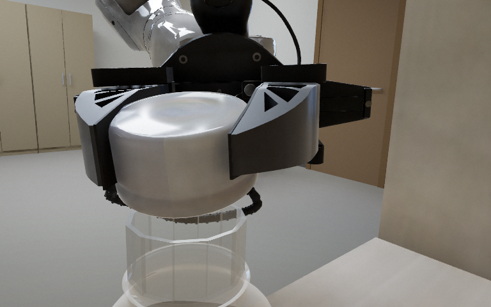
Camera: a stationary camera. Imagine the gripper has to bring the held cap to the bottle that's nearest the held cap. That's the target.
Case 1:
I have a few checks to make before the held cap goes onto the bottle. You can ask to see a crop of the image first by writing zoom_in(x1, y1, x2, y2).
zoom_in(70, 70, 300, 300)
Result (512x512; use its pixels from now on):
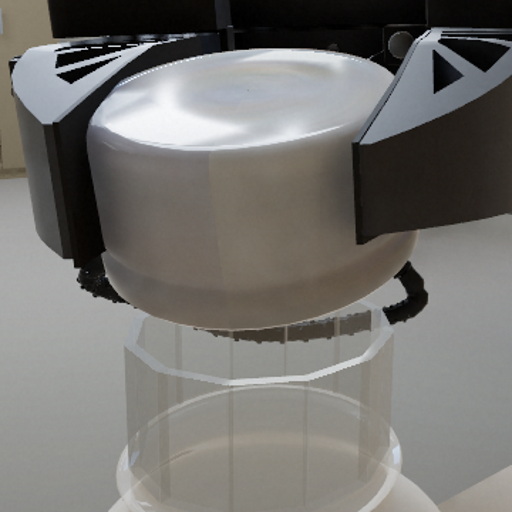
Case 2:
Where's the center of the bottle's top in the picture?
[263, 324]
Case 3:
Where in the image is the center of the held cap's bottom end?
[266, 236]
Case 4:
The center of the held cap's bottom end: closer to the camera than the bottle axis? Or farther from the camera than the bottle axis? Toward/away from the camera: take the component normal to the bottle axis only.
farther
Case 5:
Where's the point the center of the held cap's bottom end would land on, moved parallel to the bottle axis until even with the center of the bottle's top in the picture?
[266, 319]
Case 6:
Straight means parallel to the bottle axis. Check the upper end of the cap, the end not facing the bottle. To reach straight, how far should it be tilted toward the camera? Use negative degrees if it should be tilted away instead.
-15°
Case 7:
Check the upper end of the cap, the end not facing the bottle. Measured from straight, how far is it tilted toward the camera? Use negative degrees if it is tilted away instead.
15°
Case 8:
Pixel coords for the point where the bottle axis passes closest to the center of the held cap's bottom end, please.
[263, 239]
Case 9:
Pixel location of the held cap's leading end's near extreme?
[272, 331]
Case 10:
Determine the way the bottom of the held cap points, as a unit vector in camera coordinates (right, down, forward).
[0.03, 0.89, 0.46]
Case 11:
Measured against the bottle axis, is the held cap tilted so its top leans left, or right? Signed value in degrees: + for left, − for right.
6
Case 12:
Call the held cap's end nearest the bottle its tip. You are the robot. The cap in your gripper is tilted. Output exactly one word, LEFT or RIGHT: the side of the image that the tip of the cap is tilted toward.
RIGHT
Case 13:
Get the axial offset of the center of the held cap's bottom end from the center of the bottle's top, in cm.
1.2
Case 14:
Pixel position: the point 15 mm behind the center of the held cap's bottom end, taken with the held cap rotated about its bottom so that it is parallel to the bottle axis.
[267, 125]
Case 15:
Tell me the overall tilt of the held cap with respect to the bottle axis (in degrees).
17
